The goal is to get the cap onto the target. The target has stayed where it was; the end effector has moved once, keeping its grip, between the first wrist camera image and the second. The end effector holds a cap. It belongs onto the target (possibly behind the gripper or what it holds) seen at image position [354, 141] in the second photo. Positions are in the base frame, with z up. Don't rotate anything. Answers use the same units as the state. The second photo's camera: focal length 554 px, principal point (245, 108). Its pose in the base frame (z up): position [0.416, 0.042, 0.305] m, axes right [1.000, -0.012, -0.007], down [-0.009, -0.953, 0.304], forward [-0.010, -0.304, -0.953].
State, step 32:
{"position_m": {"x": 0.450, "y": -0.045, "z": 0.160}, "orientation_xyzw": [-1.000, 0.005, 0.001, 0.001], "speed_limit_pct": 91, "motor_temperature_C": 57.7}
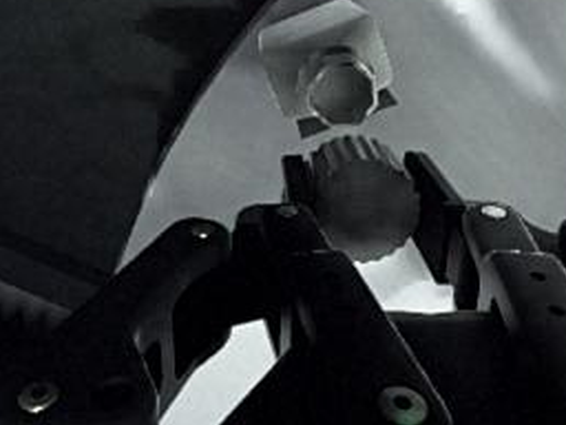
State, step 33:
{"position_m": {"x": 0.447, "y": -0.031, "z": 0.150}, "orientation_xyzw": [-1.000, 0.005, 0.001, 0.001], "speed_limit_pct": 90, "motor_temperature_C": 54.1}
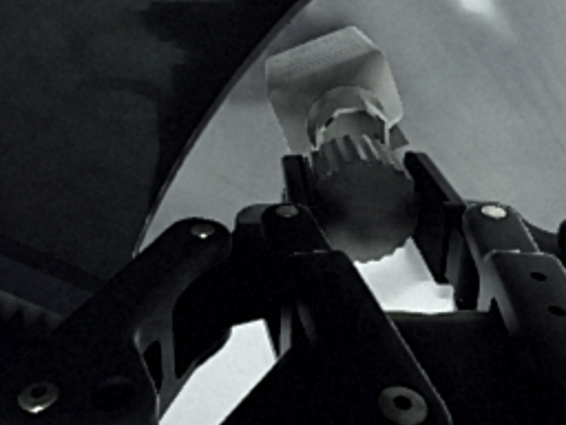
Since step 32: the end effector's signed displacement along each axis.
{"x": -0.003, "y": 0.014, "z": -0.010}
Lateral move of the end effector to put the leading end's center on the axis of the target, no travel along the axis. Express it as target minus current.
{"x": 0.008, "y": -0.001, "z": 0.000}
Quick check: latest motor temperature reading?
54.1 C
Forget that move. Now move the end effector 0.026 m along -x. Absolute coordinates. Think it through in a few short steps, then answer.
Now at {"x": 0.447, "y": -0.031, "z": 0.150}
Move by {"x": -0.026, "y": 0.000, "z": 0.000}
x: 0.447 - 0.026 = 0.421
y: -0.031 + 0.000 = -0.031
z: 0.150 + 0.000 = 0.150
Answer: {"x": 0.421, "y": -0.031, "z": 0.150}
